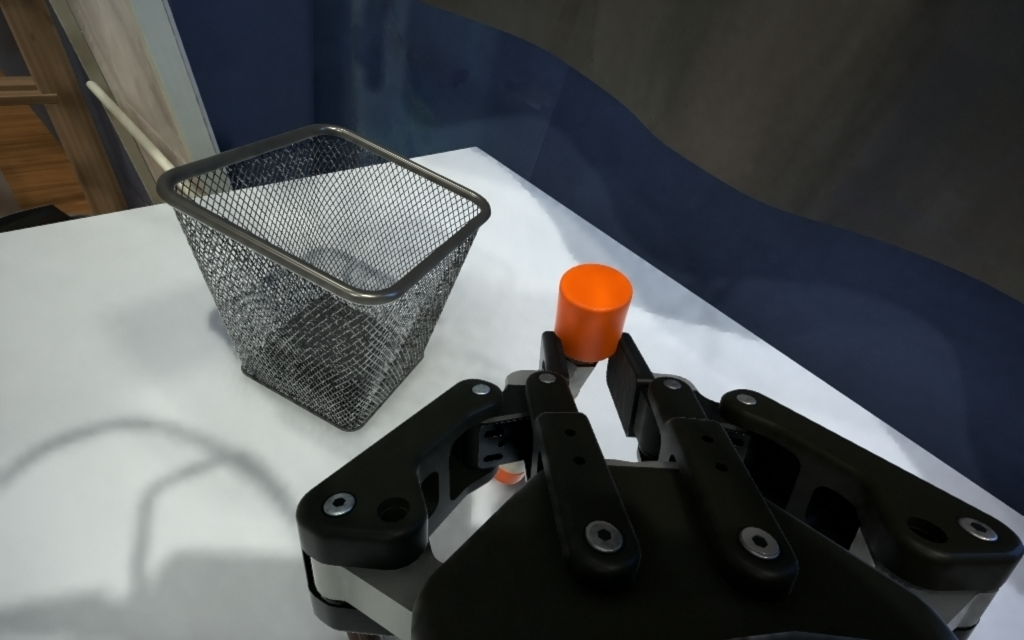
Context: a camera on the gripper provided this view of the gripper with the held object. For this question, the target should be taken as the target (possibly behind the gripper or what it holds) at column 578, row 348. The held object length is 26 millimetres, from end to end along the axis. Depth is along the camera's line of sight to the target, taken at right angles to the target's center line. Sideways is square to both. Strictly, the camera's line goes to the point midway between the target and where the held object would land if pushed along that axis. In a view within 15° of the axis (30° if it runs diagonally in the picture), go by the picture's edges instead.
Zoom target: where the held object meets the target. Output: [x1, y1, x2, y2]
[530, 240, 670, 380]
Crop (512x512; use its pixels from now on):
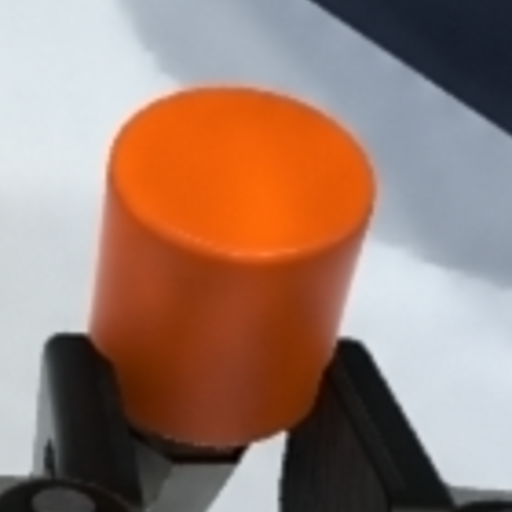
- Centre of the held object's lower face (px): (204, 359)
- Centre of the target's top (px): (178, 397)
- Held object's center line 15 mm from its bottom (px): (225, 254)
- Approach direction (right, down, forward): [-0.29, 0.69, 0.66]
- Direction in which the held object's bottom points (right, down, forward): [-0.02, 0.71, 0.71]
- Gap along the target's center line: 6 mm
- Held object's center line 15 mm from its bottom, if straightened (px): (265, 256)
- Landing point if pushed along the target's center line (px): (181, 398)
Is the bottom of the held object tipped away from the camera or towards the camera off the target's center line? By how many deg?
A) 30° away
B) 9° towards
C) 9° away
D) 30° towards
C
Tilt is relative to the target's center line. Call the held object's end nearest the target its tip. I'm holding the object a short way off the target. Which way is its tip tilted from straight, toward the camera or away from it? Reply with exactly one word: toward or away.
away
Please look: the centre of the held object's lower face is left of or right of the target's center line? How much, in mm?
0 mm
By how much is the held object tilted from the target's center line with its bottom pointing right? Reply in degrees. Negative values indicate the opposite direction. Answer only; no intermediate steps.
13
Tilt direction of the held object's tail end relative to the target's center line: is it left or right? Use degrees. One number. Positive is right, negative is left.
-13
